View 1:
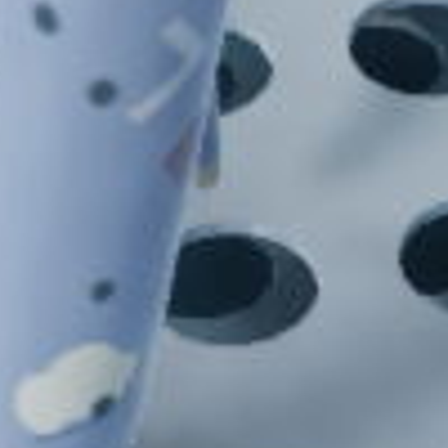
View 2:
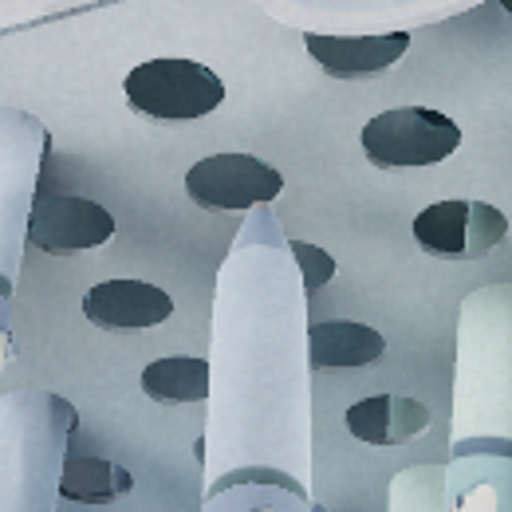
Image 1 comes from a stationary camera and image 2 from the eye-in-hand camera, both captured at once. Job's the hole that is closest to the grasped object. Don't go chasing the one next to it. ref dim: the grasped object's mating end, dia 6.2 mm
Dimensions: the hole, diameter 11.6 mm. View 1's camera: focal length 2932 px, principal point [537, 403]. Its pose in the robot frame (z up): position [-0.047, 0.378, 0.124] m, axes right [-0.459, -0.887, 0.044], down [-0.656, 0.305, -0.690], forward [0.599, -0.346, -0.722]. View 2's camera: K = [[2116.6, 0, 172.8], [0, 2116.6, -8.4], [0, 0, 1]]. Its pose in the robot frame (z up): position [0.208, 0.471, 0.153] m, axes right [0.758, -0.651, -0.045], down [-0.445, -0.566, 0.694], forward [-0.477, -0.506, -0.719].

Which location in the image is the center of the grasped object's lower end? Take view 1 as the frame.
[204, 179]

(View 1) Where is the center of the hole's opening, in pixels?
[231, 283]

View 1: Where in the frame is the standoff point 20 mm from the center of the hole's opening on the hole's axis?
[220, 48]

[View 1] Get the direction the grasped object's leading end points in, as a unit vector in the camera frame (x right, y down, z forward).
[0.22, 0.72, 0.66]

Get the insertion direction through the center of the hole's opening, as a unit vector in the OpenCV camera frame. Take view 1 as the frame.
[-0.04, 0.69, 0.72]

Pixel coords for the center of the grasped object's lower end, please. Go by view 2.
[261, 208]

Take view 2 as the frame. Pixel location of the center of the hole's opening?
[234, 184]

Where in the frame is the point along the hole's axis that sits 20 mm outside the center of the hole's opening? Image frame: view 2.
[229, 320]

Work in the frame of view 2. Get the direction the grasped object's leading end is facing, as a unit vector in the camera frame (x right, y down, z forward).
[0.05, -0.48, 0.88]

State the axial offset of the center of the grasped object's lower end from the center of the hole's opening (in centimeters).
0.58

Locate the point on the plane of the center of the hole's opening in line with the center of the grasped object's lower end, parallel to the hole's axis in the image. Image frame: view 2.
[261, 170]

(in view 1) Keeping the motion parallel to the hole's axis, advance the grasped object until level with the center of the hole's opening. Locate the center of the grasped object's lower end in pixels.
[207, 244]

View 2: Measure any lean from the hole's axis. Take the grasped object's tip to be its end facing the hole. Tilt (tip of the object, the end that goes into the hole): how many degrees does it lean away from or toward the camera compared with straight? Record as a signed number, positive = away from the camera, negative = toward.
16°

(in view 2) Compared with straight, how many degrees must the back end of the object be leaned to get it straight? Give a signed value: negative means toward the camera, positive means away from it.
+16°

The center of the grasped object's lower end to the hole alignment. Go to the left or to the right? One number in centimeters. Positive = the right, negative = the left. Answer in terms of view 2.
-0.32

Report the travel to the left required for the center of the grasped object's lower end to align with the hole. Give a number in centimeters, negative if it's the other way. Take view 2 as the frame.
0.32

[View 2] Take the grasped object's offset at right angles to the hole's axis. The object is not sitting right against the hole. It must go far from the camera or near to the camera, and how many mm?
Far from the camera, by 2.6 mm.

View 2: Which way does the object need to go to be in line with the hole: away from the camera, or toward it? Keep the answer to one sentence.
It needs to go away from the camera.

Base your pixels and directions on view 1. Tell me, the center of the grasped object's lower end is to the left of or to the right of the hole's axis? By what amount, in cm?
0.14 cm left

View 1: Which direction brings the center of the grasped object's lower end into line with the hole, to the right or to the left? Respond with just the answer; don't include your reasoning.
right
